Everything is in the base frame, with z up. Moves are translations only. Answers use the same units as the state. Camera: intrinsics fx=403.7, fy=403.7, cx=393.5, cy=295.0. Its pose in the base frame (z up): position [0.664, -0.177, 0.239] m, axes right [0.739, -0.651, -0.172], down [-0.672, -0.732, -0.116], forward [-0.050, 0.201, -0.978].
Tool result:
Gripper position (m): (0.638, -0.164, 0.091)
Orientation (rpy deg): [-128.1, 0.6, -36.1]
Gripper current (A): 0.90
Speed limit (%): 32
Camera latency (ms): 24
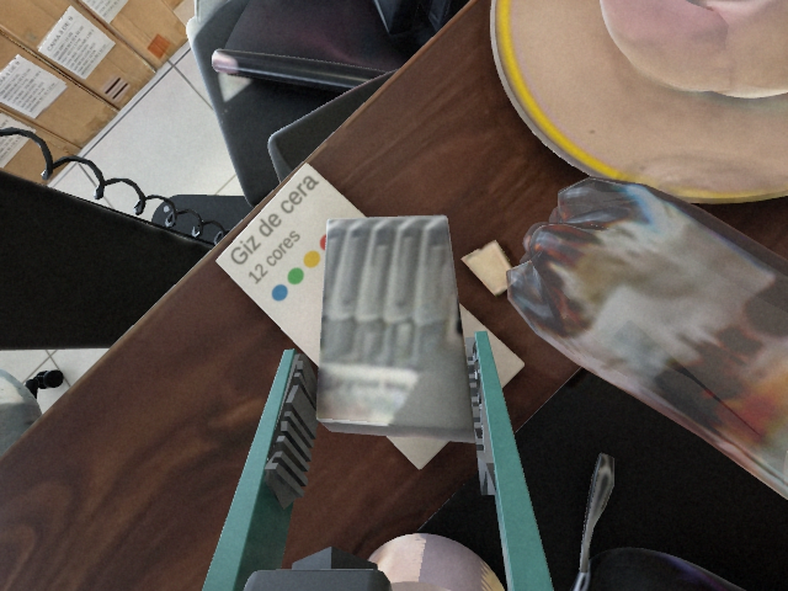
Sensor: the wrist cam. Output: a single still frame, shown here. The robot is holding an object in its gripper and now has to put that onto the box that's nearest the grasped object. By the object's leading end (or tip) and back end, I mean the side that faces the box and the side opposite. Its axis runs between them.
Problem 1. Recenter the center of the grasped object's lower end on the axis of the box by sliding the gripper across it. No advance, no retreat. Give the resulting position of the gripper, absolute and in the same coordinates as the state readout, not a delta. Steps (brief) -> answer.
Now at (0.638, -0.164, 0.091)
Move by (-0.015, 0.029, 0.000)
x: 0.638 - 0.015 = 0.623
y: -0.164 + 0.029 = -0.135
z: 0.091 + 0.000 = 0.091
Final answer: (0.623, -0.135, 0.091)
